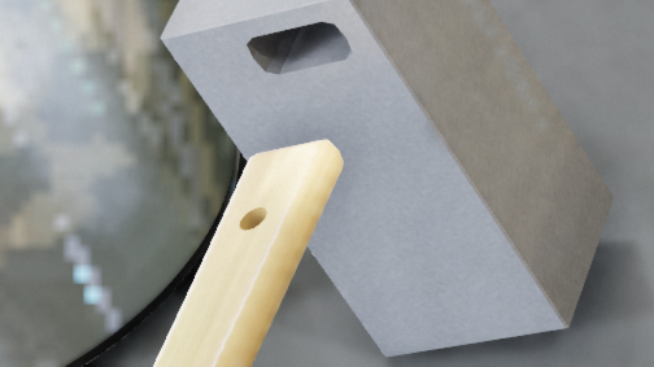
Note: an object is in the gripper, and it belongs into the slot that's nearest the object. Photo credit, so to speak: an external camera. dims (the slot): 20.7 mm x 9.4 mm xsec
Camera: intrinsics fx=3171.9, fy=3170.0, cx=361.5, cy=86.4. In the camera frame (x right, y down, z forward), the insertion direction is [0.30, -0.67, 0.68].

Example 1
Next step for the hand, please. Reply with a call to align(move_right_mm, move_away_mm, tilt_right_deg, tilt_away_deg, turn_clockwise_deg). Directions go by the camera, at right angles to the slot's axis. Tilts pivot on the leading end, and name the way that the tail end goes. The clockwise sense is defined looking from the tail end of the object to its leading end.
align(-8.1, -10.8, 1, 0, 0)
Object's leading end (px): (299, 155)
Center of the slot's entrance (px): (299, 48)
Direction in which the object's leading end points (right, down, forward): [0.31, -0.67, 0.68]
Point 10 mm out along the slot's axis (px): (282, 85)
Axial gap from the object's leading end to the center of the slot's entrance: 14.0 mm
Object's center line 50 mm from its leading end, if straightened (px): (208, 356)
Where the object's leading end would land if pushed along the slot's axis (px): (323, 103)
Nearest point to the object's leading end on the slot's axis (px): (275, 100)
